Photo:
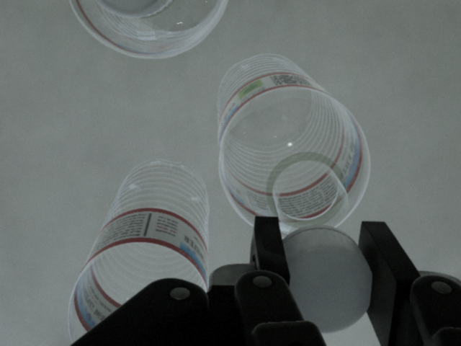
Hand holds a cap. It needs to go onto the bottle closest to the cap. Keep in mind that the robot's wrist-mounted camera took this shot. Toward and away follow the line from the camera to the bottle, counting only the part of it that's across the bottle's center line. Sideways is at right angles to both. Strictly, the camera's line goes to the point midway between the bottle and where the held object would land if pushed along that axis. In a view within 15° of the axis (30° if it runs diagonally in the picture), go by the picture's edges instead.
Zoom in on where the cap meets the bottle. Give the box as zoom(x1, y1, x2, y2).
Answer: zoom(180, 76, 450, 346)
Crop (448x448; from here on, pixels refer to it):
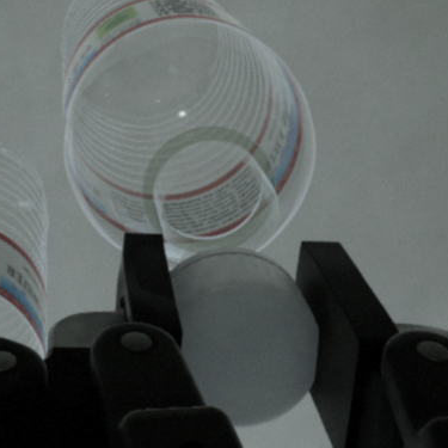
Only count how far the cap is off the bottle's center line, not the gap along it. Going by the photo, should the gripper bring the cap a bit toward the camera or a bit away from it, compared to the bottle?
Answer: A bit toward the camera, 7 mm.
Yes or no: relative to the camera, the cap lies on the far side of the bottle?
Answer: Yes
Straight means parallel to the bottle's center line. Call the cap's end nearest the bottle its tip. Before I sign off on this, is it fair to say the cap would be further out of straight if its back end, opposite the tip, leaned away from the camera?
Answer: No
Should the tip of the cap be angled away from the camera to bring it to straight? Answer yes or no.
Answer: no
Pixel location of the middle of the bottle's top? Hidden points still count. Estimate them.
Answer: [209, 192]
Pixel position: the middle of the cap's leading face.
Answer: [226, 320]
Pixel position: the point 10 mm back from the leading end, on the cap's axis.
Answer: [236, 345]
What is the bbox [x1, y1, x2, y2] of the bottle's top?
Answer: [142, 127, 275, 254]
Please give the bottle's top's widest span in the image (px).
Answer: 135 px
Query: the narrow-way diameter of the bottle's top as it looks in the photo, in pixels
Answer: 123 px
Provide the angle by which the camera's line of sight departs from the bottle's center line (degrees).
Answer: 23 degrees
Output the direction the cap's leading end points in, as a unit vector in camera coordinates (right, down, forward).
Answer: [-0.02, -0.27, 0.96]
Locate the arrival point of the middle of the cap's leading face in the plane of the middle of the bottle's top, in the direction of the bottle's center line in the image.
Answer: [192, 231]
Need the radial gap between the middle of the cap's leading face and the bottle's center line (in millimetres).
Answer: 10 mm
